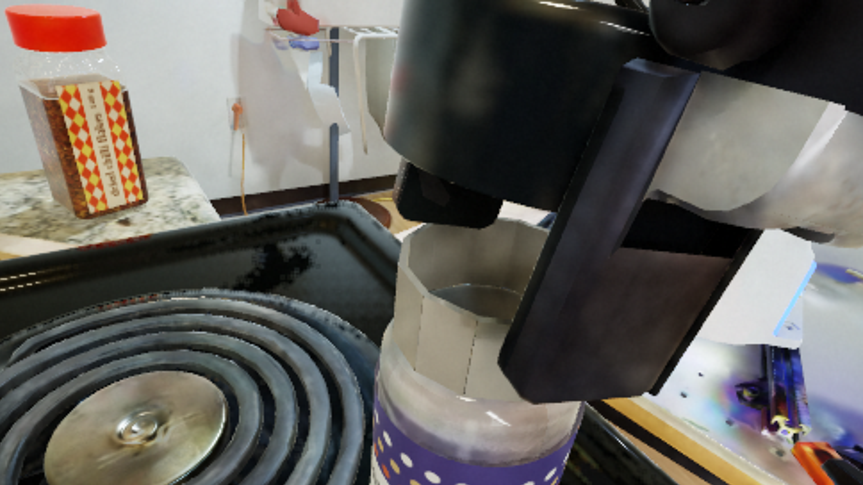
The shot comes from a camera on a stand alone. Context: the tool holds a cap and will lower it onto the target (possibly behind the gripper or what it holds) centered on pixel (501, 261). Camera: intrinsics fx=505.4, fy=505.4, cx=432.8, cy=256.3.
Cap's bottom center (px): (531, 163)
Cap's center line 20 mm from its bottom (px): (576, 15)
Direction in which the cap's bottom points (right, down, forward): [-0.19, 0.86, 0.47]
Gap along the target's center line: 23.4 mm
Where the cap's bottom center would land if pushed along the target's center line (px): (504, 292)
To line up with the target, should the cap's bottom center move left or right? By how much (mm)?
Left, 1.5 mm
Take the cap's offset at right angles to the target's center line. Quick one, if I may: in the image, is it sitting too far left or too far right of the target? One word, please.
right
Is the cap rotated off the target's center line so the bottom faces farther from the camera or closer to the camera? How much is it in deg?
Closer, 3 degrees
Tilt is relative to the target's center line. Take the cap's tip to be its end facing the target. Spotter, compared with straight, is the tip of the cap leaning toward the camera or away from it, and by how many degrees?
Toward the camera, 3°
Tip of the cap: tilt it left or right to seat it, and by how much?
Right by 5°
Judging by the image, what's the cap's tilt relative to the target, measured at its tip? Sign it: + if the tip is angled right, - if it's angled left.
-5°
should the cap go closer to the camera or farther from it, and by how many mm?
farther from the camera, 10.3 mm
